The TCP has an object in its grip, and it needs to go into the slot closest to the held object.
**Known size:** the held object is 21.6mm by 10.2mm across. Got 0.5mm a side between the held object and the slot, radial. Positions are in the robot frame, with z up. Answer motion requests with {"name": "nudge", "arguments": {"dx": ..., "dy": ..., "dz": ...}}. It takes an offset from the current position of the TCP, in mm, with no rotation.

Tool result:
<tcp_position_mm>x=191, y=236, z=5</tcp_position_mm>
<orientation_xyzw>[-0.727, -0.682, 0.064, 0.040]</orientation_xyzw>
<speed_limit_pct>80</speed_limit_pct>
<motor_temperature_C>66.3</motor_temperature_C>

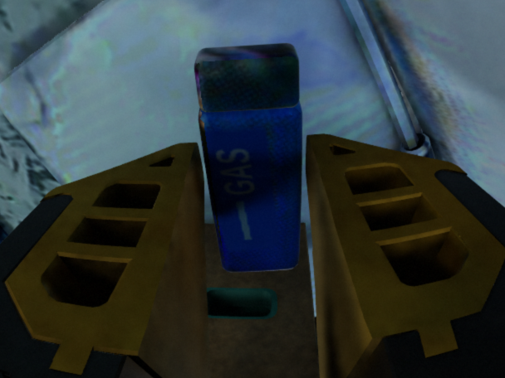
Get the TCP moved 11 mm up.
{"name": "nudge", "arguments": {"dx": 0, "dy": 0, "dz": 11}}

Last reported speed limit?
80%
